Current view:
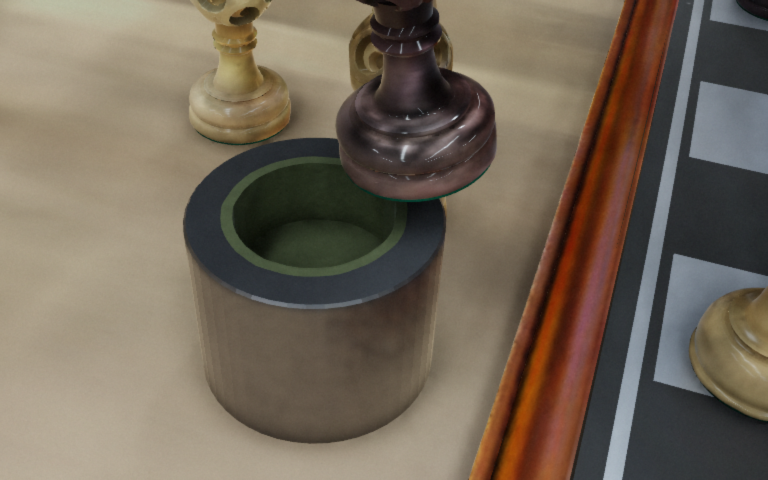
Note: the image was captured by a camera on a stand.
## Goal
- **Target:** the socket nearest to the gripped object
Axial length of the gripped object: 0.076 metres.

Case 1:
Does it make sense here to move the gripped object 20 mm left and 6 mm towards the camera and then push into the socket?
No. Swing the gripped object's top 8° right, pivoting on its leading end. Then make that move, and guide it straight in.
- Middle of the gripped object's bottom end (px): (419, 152)
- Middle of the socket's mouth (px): (315, 212)
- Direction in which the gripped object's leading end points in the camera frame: [0.11, 0.72, 0.68]
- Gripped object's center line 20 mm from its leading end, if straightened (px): (426, 62)
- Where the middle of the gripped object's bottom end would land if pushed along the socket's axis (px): (416, 196)
